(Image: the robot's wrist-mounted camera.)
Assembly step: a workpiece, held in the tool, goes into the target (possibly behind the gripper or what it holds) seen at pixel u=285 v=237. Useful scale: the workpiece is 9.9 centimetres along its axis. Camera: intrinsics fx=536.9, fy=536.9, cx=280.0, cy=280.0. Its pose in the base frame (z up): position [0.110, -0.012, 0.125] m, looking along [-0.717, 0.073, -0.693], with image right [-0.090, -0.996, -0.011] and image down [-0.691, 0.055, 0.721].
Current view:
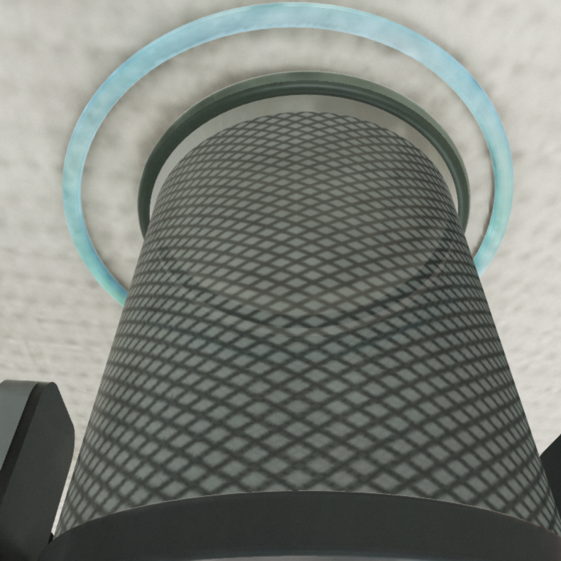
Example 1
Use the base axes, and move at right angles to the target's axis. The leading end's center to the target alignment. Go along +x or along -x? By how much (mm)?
-x, 8.5 mm

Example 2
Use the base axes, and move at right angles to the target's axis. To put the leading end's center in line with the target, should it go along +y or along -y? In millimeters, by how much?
+y, 5.3 mm

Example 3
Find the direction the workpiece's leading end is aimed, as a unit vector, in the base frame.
[0.02, 0.00, -1.00]

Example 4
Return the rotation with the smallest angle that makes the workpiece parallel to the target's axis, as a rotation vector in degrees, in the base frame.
[0, 1, 0]

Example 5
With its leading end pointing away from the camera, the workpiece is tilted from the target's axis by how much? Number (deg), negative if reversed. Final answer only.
-1.0

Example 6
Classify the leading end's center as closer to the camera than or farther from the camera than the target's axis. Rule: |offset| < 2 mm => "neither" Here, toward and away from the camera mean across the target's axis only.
Closer

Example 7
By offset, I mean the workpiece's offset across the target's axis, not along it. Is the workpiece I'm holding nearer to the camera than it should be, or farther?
It's nearer than it should be.
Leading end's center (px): x=302, y=222
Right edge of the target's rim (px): x=494, y=235
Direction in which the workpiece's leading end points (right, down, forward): [0.01, -0.73, 0.68]
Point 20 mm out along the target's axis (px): x=285, y=286
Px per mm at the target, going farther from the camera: 2.5
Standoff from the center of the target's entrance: 3.4 mm
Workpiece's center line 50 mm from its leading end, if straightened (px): x=306, y=370
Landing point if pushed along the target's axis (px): x=302, y=214
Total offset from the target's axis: 10.0 mm
